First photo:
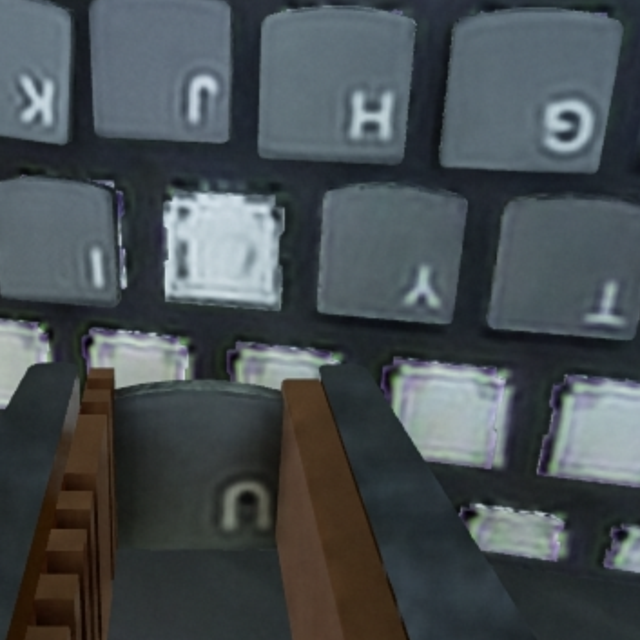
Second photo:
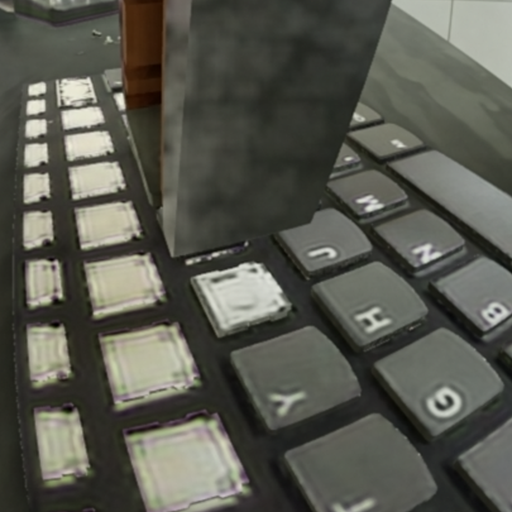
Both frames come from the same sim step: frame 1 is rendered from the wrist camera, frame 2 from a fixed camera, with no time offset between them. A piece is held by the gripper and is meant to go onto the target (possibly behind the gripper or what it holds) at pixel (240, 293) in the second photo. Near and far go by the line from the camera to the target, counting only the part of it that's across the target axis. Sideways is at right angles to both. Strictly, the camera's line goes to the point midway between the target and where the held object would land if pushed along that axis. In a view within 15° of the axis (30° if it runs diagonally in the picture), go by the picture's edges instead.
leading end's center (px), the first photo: [197, 461]
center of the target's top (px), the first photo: [222, 252]
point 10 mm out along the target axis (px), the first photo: [201, 280]
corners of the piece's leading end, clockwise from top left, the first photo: [103, 378], [294, 380], [282, 537], [107, 536]
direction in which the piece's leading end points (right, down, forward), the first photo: [-0.02, -0.41, 0.91]
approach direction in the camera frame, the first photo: [0.24, -0.39, 0.89]
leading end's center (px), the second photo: [199, 148]
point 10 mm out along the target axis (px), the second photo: [241, 250]
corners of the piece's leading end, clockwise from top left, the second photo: [125, 118], [236, 101], [284, 179], [151, 207]
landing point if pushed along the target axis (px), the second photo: [207, 327]
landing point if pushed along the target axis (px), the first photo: [264, 319]
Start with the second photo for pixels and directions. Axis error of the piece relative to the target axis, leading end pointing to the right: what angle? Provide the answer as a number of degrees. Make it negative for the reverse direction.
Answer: -4
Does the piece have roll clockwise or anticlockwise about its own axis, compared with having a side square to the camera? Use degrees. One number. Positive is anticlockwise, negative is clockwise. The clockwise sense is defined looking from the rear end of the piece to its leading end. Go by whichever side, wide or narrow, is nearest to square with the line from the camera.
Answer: +19
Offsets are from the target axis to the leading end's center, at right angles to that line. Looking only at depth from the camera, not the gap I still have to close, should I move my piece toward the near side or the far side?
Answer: Toward the far side.
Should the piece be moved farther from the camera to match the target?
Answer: Yes
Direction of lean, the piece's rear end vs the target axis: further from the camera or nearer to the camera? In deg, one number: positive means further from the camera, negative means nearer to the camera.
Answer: -14
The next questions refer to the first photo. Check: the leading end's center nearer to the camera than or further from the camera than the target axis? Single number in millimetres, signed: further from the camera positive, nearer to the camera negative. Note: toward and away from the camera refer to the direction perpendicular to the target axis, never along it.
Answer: +4.5
